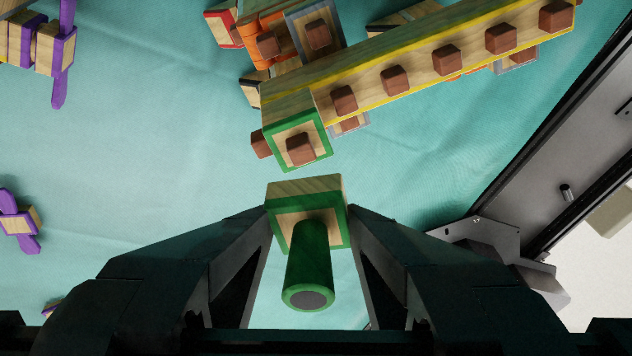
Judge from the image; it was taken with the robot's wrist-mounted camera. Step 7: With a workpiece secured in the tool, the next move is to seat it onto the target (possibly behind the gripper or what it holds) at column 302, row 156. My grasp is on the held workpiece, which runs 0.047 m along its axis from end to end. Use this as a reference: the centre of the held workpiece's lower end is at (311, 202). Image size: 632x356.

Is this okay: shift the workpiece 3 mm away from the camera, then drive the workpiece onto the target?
No. Swing the workpiece's rear end 10 deg right and 4 deg toward the camera, pivoting on its leading end. Turn it 8 deg counterclockwise, as seen from its rear end. Then make that move, and slide it straight on.

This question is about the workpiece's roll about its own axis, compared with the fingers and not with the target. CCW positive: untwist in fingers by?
-12°

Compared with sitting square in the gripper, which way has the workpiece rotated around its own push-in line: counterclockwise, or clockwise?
It has rotated counterclockwise, by 12 degrees.

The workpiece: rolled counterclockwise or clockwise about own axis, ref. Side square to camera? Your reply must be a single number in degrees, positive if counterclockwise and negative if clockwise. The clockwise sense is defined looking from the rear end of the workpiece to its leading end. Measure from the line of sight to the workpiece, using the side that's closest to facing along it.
13
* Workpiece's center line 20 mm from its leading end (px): (310, 238)
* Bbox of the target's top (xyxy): [286, 142, 317, 169]
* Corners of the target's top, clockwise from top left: (286, 151), (309, 142), (317, 160), (295, 169)
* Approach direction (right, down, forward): [-0.15, -0.60, 0.78]
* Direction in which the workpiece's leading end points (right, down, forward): [0.01, -0.68, 0.73]
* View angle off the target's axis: 35 deg

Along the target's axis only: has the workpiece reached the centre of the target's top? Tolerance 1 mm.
No
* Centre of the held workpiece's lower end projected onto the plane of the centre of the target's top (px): (300, 151)
